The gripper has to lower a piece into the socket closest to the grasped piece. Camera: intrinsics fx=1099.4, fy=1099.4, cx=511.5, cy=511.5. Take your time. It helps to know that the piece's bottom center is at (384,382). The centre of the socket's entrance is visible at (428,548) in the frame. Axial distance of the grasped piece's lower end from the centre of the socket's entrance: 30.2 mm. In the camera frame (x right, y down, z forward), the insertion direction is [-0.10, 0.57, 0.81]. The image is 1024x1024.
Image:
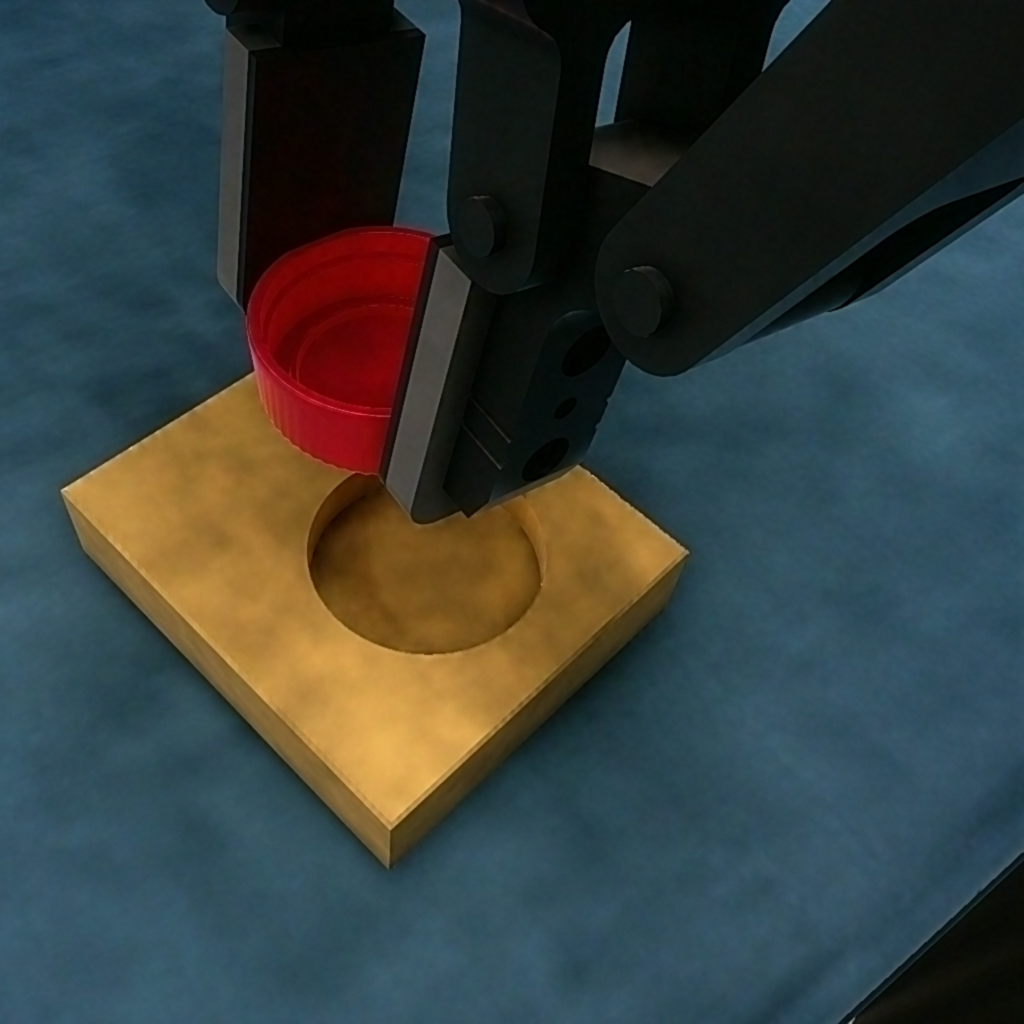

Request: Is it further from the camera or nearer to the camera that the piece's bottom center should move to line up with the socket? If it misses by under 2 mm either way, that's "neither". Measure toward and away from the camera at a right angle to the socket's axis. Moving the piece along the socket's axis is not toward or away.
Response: Nearer

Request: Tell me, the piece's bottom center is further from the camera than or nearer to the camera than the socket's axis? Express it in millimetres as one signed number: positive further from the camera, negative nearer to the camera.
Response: 5.6

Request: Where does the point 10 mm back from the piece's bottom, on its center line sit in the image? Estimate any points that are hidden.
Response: (385,326)

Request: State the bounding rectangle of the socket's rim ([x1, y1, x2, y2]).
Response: [307, 454, 546, 654]

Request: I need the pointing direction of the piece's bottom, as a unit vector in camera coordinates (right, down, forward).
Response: [-0.10, 0.58, 0.81]

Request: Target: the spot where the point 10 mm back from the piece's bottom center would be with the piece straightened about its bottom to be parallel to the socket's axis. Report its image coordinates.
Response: (385,327)

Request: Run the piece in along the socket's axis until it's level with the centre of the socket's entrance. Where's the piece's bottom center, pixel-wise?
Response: (383,515)

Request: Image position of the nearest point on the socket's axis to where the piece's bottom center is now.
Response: (437,418)
